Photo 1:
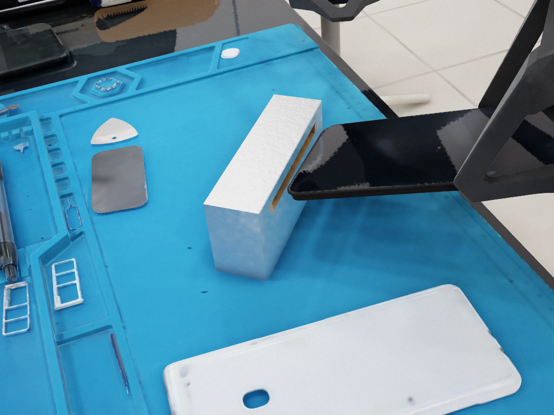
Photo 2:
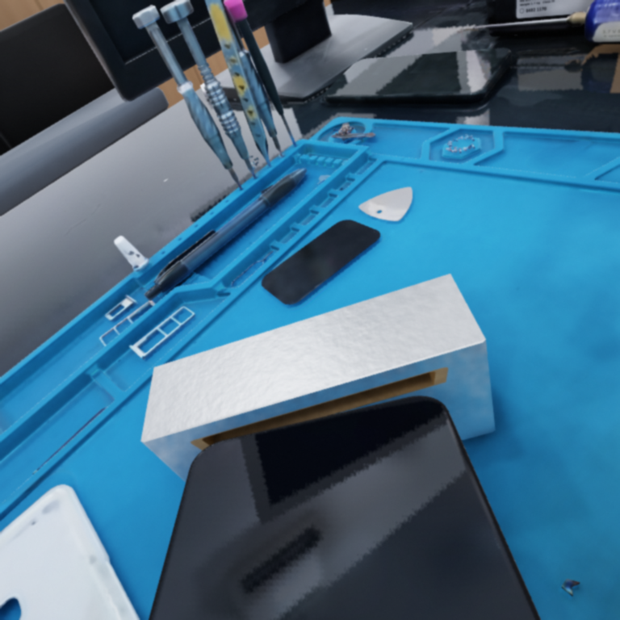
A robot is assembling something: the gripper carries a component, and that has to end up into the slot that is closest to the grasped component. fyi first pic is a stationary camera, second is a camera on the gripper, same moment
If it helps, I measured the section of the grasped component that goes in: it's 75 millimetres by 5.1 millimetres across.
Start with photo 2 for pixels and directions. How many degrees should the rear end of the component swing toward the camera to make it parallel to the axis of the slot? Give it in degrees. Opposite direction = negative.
-15
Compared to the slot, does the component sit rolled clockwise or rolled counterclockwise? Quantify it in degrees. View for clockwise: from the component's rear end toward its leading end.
4° clockwise
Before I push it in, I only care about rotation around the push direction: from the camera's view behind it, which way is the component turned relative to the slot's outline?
Clockwise
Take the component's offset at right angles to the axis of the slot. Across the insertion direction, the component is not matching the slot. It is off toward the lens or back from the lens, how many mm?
Toward the lens, 3.7 mm.
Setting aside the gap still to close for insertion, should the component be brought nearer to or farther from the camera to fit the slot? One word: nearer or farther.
farther
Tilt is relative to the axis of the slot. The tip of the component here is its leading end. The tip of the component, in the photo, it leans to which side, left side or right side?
right
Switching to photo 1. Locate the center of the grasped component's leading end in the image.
(306, 161)
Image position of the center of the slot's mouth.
(295, 165)
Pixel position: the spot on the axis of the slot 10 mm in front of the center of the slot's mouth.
(311, 167)
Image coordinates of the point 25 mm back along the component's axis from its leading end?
(346, 157)
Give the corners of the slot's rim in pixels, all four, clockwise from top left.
(314, 123), (315, 132), (273, 210), (272, 201)
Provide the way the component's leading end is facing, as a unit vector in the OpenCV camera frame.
[-0.88, 0.04, 0.47]
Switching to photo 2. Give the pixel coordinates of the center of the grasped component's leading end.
(317, 423)
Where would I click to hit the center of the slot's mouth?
(317, 411)
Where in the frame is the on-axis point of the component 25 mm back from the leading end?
(320, 489)
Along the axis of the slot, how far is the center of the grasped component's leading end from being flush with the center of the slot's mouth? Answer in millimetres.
6.7 mm
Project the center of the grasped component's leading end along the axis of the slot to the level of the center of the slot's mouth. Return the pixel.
(315, 404)
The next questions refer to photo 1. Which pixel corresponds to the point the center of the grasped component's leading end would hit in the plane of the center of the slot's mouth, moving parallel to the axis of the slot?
(294, 159)
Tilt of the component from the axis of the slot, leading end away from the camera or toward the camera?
Away
